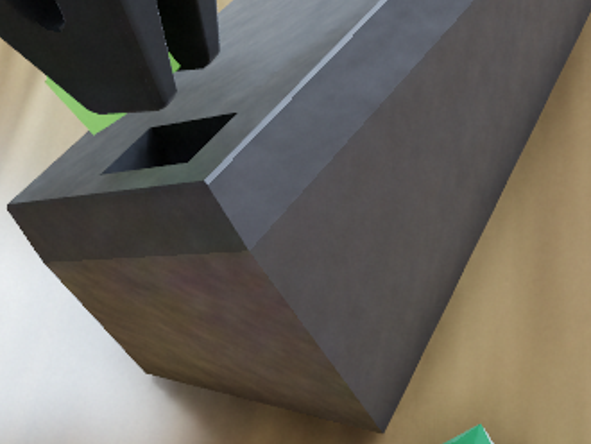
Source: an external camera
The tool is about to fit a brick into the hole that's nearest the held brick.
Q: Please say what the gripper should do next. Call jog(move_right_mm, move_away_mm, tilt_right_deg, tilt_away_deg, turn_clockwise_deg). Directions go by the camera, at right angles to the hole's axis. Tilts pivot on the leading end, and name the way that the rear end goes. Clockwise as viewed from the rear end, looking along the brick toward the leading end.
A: jog(0.1, -2.0, 10, -9, -1)
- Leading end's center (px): [137, 99]
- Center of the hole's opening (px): [167, 144]
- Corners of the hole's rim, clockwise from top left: [99, 174], [149, 127], [238, 112], [187, 162]
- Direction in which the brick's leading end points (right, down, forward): [0.67, 0.74, 0.10]
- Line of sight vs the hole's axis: 72.7°
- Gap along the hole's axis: 7 mm
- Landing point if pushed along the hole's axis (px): [164, 140]
